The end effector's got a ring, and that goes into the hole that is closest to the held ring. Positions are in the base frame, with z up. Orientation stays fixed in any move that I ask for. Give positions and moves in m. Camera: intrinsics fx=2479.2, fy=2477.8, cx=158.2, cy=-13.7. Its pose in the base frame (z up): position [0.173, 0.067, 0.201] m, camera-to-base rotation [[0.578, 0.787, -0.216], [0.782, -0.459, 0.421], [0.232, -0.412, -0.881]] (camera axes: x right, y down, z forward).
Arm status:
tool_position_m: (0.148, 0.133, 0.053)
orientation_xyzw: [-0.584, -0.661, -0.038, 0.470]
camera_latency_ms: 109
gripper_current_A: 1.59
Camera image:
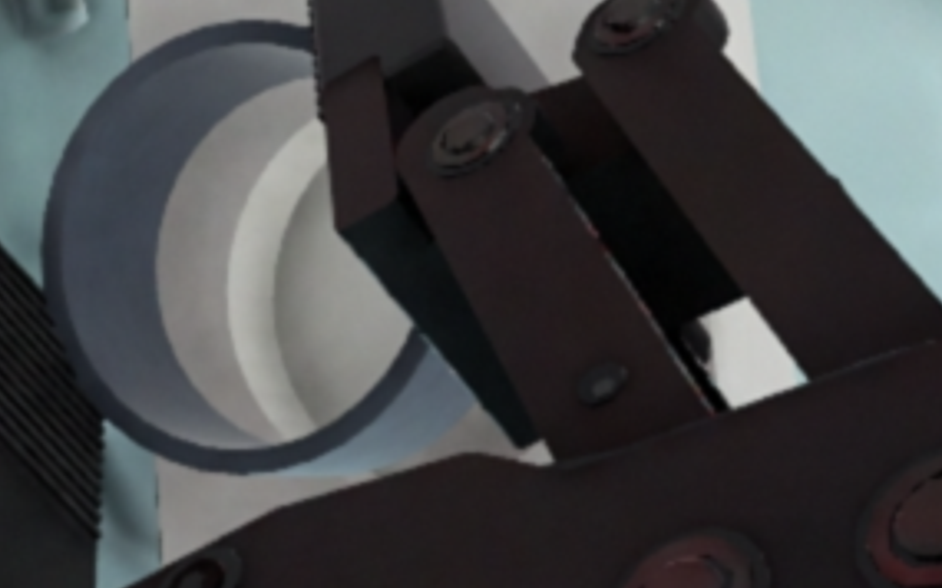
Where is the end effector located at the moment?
(0.148, 0.133, 0.053)
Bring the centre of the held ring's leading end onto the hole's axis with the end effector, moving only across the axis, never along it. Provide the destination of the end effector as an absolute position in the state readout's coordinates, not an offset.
(0.146, 0.132, 0.051)
